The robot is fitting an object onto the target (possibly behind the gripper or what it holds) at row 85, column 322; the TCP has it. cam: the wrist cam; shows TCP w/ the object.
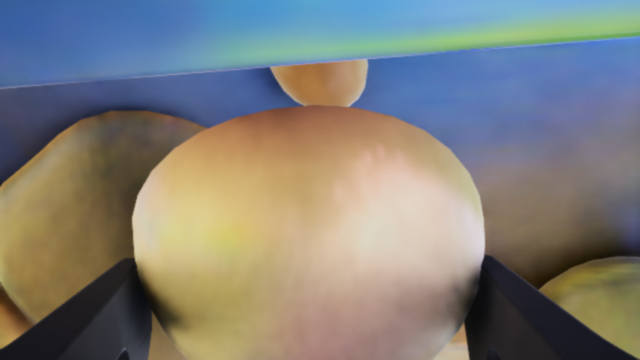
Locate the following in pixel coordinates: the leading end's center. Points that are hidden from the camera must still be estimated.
[310, 237]
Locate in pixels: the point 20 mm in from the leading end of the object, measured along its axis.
[313, 345]
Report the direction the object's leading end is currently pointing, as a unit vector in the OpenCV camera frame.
[-0.02, -0.71, 0.70]
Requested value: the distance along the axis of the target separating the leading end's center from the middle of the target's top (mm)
30.2 mm
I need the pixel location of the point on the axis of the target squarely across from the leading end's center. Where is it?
[343, 202]
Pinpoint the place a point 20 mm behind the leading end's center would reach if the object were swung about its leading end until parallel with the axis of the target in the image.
[324, 343]
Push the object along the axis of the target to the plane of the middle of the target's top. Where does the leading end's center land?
[295, 119]
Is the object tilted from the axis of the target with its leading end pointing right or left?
Right
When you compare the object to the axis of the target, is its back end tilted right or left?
Left
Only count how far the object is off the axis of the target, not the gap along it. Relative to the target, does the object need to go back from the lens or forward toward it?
Forward toward the lens, 7.0 mm.
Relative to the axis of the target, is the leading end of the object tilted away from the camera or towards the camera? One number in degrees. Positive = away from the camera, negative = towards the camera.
-0.7
